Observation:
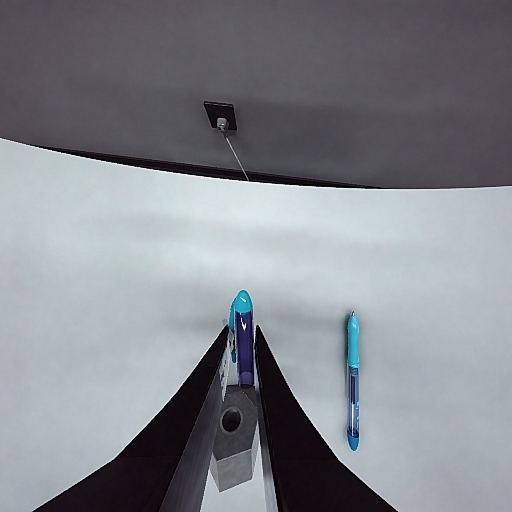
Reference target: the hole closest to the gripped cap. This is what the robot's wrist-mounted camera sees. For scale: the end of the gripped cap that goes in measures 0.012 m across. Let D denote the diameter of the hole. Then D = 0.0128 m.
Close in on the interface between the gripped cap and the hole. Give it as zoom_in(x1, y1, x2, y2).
zoom_in(180, 320, 340, 480)
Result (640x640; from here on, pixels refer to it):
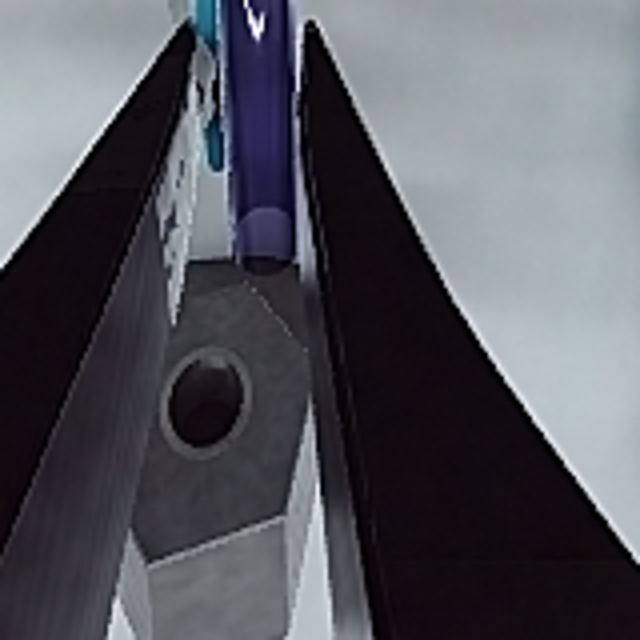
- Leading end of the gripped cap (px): [265, 238]
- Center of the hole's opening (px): [206, 398]
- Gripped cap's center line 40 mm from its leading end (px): [258, 42]
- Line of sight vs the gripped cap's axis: 35.4°
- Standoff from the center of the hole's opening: 30.9 mm
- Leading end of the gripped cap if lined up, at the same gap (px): [197, 256]
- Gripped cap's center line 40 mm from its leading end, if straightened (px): [258, 29]
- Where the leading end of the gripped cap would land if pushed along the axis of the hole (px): [270, 377]
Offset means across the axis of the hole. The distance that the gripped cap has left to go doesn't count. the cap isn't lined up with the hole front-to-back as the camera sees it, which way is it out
back, away from the camera
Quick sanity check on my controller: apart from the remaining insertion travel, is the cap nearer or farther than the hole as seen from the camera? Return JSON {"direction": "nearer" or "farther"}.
{"direction": "farther"}
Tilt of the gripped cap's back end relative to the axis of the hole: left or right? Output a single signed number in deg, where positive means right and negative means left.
-0.4
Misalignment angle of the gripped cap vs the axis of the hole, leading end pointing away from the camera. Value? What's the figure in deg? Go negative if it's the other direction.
4.2
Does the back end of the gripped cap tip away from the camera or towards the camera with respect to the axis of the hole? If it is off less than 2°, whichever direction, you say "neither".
Towards
